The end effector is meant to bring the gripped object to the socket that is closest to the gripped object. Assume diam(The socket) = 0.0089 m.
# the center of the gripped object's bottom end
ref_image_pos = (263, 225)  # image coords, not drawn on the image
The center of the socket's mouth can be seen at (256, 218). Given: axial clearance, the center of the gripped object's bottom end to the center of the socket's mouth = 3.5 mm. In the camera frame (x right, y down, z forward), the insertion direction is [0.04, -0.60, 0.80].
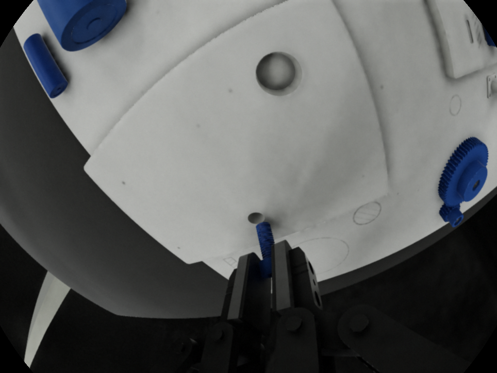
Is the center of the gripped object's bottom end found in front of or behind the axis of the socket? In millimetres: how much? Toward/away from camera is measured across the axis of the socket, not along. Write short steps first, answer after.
Leading end at (263, 225), socket at (256, 218)
Gap along the axis ≈ 3.5 mm
Pushed straight in, it lands at (262, 220)
Its miss has a component of 2.3 px away from the viewer
Scale that way ≈ 1.24 px/mm
Offset = 2.3 / 1.24 = 1.9 mm
Final answer: Behind, 1.9 mm
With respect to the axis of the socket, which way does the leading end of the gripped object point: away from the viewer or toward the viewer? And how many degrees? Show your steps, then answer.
If it were straight, the gripped object would be seen about 49° from end-on
It's seen about 64° from end-on
Its tail end leans 64 - 49 = 15° away from the viewer, so its leading end points toward the viewer
Final answer: Toward, 15°
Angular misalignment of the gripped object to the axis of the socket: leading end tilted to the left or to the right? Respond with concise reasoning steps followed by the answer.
Leading end at (263, 225)
20 mm back along its center line: (270, 260)
If it were straight, that would be at (263, 256)
The difference has a component of 8.0 px to the right
At about 2.06 px/mm, that's 8.0 / 2.06 = 3.9 mm
Its tail end leans asin(3.9 / 20) = 11° that way, so its leading end points to the left
Final answer: Left
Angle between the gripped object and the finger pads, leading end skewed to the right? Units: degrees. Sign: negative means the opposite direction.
1
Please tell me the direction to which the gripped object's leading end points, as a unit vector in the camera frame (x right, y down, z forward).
[-0.16, -0.77, 0.61]
